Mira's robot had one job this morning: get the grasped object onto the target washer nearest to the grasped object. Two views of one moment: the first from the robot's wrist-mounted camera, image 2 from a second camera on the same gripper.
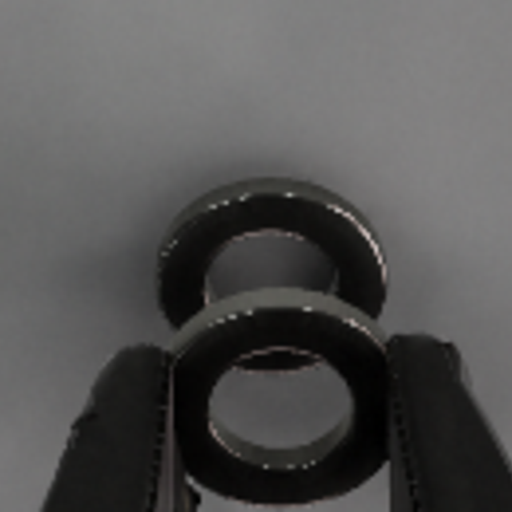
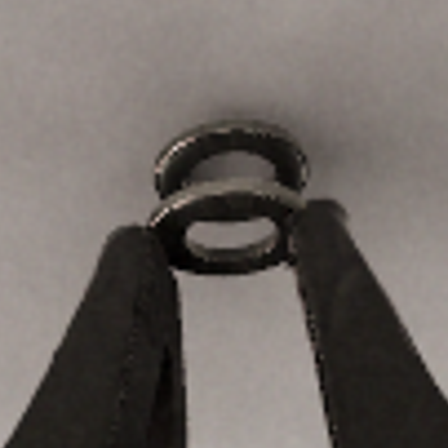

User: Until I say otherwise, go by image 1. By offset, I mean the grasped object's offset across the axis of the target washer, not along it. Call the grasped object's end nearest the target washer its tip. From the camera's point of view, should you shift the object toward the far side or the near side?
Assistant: The near side

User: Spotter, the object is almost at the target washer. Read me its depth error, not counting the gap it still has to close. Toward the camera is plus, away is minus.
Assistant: -2.0 mm

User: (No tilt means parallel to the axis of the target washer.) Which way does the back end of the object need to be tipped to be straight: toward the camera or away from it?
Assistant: The back end needs to be tipped away from the camera.

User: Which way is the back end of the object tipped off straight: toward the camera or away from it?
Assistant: The back end is tipped toward the camera.

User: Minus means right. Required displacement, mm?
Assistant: 0.7 mm
